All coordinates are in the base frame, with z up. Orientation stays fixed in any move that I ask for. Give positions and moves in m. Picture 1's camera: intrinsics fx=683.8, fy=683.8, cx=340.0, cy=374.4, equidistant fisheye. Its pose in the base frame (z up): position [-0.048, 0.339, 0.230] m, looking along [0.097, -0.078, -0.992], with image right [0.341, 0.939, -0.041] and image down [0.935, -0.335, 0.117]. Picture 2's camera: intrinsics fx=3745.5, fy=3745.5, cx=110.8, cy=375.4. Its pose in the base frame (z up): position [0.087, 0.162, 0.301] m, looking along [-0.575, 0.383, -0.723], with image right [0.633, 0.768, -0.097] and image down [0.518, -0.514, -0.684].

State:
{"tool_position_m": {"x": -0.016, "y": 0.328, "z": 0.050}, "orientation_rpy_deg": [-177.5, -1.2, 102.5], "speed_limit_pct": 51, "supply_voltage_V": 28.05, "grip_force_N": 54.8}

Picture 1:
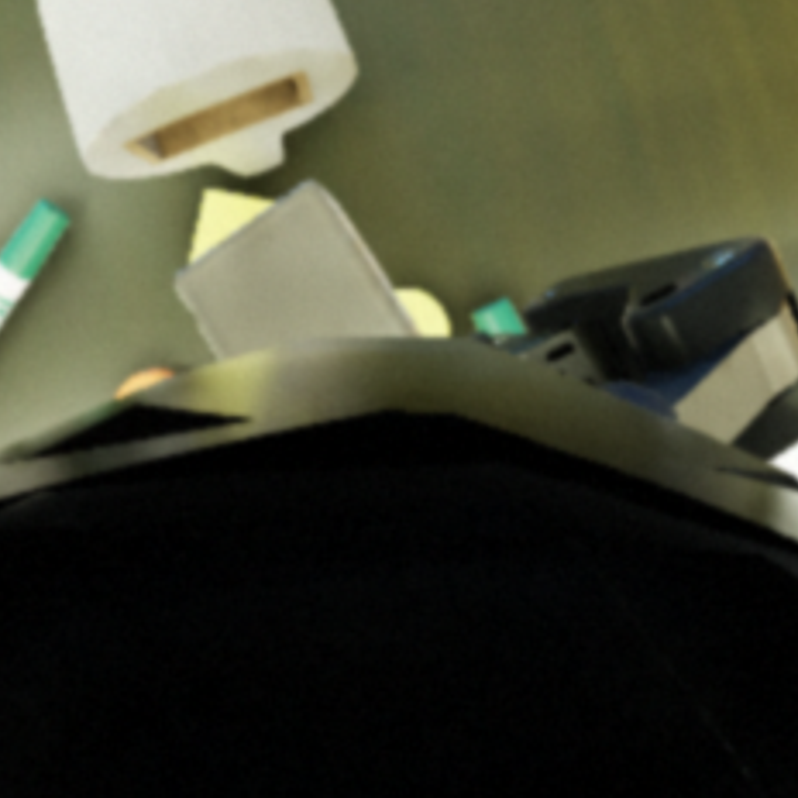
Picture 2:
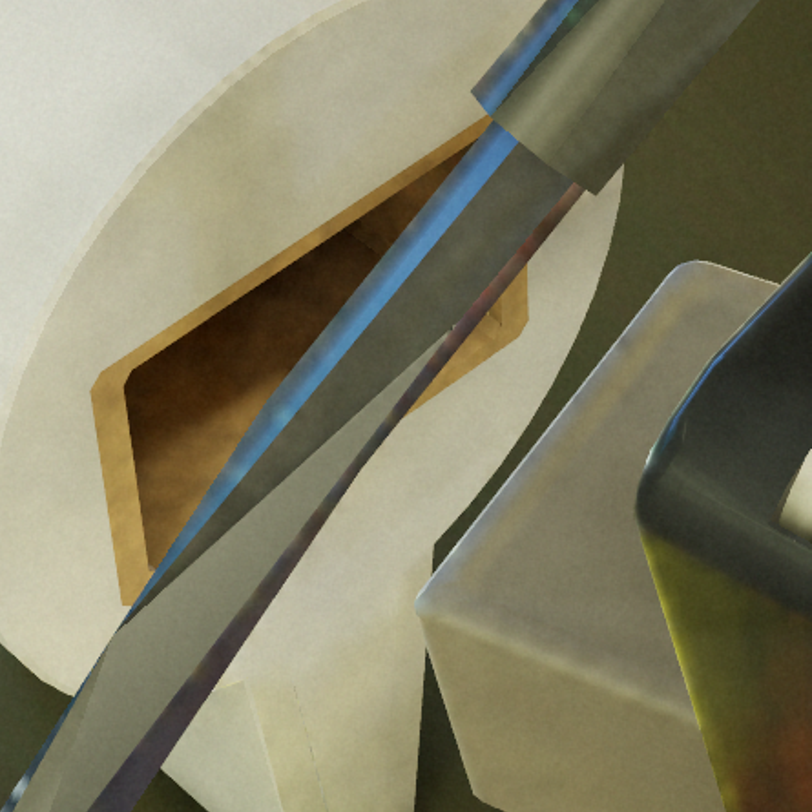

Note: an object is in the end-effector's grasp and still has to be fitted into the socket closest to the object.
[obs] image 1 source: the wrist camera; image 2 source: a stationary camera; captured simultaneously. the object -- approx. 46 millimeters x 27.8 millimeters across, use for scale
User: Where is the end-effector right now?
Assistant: {"x": -0.016, "y": 0.328, "z": 0.050}
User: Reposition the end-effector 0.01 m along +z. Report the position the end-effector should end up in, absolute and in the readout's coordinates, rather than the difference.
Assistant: {"x": -0.016, "y": 0.328, "z": 0.060}
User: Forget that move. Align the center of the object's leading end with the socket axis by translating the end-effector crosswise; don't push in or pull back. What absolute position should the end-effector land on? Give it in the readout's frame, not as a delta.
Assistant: {"x": -0.016, "y": 0.330, "z": 0.044}
